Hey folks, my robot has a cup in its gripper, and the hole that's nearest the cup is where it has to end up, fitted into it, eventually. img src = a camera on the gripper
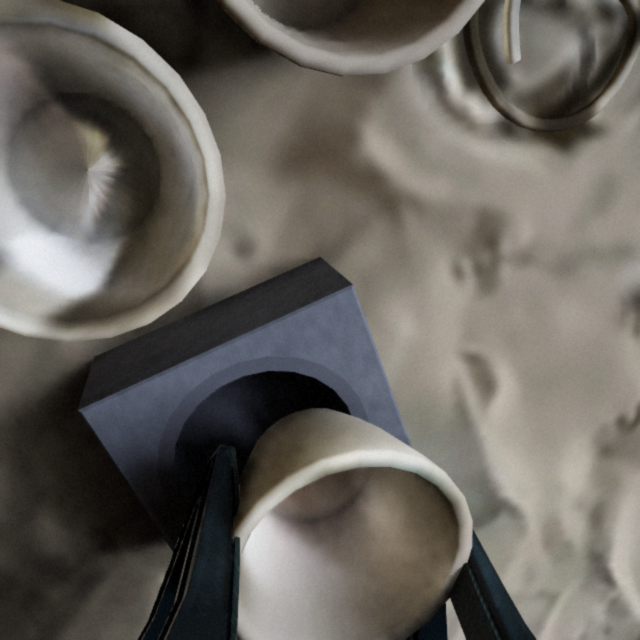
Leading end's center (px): (309, 459)
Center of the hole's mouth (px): (268, 454)
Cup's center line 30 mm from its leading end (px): (340, 537)
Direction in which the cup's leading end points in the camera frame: [-0.25, -0.33, 0.91]
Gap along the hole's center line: 1.2 mm
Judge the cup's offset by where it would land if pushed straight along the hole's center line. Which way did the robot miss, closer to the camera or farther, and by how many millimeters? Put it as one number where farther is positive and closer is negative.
+5.6 mm
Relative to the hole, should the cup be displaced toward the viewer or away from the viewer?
Toward the viewer
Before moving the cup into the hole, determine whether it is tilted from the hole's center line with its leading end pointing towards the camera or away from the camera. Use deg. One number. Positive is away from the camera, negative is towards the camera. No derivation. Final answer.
0
